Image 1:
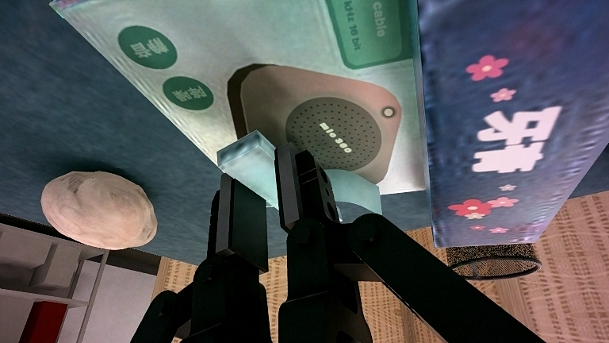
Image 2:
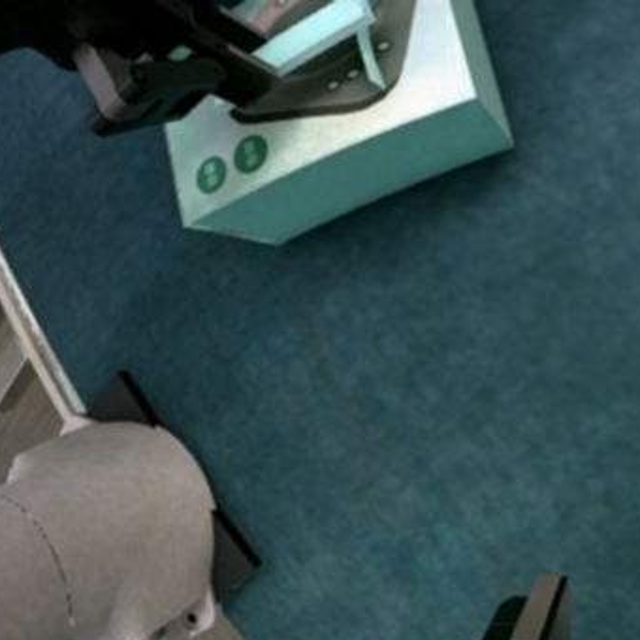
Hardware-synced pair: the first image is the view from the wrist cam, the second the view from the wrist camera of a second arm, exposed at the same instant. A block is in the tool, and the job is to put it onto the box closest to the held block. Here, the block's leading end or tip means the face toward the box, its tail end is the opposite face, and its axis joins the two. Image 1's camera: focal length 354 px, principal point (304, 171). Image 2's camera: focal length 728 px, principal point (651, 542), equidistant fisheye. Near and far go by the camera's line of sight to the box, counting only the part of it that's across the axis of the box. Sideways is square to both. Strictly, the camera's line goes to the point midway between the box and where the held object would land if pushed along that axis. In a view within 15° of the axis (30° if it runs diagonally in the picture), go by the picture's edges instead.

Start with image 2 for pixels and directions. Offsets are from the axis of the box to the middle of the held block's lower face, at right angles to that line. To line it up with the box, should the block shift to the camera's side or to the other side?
the other side
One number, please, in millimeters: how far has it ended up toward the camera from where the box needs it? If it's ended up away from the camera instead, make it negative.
+11 mm
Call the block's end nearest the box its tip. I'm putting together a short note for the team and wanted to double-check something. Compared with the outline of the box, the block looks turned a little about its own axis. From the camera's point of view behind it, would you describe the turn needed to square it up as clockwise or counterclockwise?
Clockwise
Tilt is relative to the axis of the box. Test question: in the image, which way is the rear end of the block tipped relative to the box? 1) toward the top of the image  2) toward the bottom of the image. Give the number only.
1
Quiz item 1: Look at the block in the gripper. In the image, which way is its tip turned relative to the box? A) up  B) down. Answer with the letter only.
B
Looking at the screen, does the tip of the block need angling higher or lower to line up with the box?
Higher
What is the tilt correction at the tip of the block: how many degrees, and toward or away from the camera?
11° away from the camera
